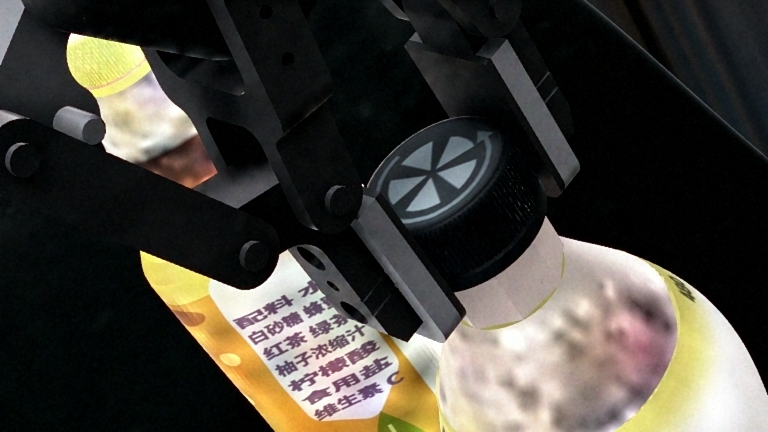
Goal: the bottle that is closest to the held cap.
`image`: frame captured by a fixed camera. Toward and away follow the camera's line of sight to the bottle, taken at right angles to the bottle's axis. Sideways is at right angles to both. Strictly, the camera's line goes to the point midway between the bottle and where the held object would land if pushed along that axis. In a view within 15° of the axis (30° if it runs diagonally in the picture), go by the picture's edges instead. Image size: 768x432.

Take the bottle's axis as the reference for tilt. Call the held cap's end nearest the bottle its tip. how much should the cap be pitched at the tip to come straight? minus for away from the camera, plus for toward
-4°

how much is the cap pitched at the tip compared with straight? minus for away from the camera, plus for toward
+4°

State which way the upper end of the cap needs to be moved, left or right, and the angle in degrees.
Right, 2 degrees
